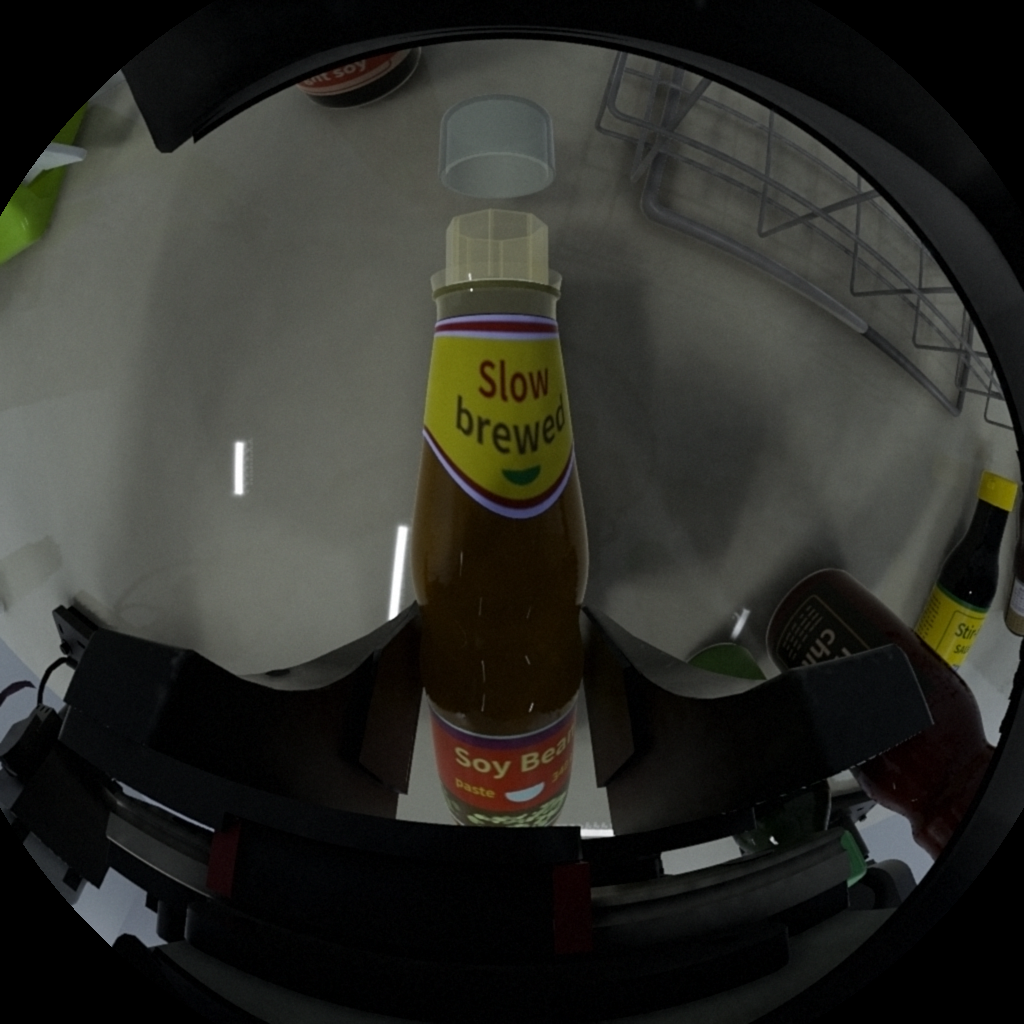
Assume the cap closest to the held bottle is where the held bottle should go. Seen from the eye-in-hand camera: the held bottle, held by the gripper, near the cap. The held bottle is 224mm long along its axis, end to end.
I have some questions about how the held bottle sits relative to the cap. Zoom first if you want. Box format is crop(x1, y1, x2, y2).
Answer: crop(80, 110, 650, 680)
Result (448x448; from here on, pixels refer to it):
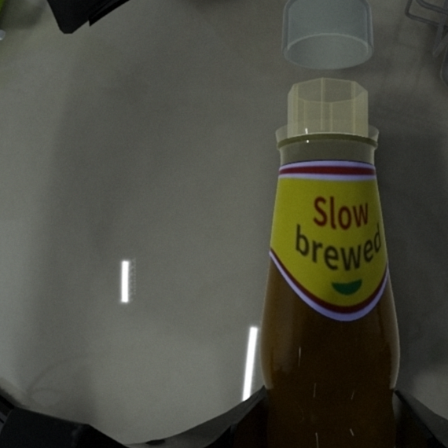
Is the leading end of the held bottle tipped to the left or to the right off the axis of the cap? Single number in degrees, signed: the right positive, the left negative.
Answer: 1
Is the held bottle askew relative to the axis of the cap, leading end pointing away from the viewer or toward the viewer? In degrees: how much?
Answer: Away, 1 deg
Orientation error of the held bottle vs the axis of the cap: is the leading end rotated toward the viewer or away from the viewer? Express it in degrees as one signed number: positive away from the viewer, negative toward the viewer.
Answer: 1
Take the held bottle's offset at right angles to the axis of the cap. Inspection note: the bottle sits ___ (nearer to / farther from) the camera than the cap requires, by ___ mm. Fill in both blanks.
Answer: Nearer to, 2.9 mm
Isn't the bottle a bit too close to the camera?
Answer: Yes
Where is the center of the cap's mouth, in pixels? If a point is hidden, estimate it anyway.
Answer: (327,53)
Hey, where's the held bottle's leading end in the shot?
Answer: (327,91)
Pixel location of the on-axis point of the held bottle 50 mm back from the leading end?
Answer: (328,235)
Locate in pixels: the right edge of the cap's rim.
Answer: (367,53)
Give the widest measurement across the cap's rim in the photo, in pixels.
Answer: 80 px
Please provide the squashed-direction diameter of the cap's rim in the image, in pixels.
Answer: 33 px
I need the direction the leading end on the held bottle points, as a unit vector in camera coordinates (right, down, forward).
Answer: [0.00, -0.94, -0.33]
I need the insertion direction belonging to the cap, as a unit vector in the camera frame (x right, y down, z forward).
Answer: [-0.01, -0.94, -0.34]
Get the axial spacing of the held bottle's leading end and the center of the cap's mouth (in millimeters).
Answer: 17.1 mm
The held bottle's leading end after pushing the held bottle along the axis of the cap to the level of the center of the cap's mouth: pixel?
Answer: (327,49)
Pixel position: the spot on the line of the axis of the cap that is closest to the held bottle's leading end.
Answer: (328,94)
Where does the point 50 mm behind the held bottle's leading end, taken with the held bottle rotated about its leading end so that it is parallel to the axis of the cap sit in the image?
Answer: (329,235)
